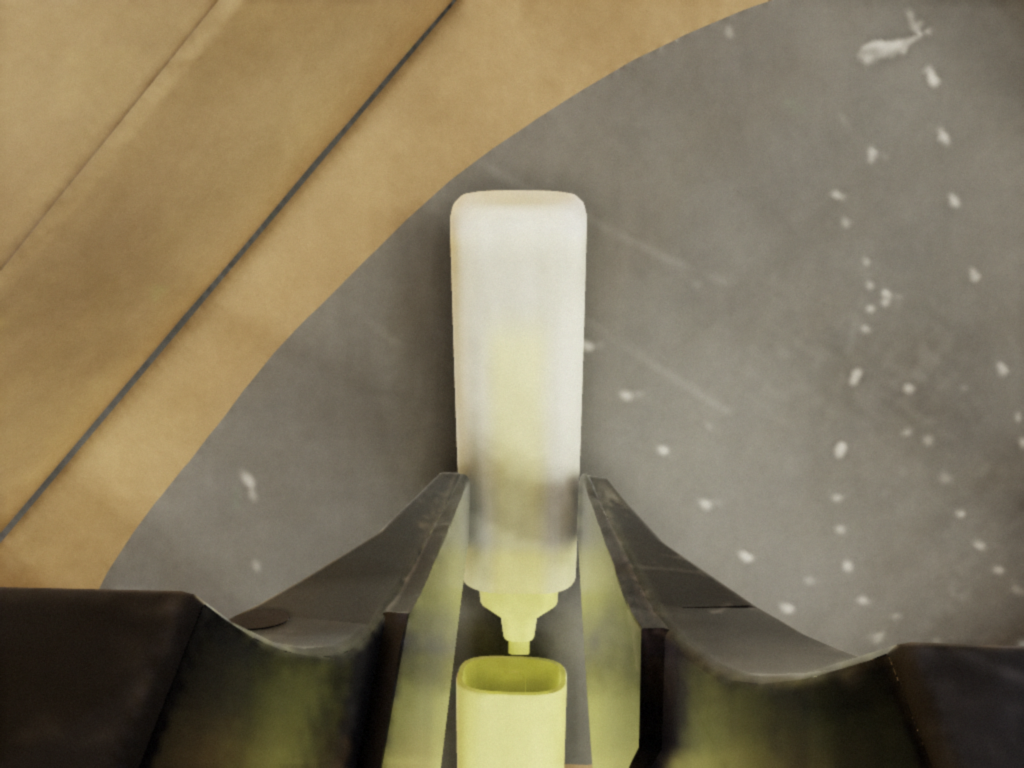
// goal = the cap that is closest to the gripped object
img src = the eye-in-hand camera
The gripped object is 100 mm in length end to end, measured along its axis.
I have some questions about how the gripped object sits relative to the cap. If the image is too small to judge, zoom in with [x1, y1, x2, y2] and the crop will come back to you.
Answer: [380, 490, 630, 740]
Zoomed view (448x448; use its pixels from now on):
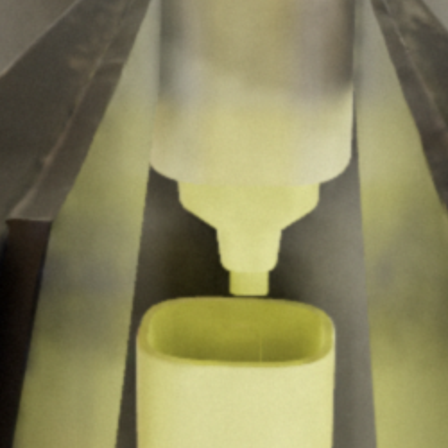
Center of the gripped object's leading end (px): [249, 292]
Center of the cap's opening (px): [236, 330]
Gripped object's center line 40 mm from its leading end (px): [248, 18]
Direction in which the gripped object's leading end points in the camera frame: [0.00, 0.91, 0.42]
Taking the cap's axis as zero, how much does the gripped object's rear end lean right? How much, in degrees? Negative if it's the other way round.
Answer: -1
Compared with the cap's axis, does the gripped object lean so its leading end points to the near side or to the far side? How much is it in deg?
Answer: Far side, 16°
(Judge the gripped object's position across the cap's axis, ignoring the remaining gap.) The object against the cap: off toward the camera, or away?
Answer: away
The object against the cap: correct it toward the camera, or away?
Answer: toward the camera
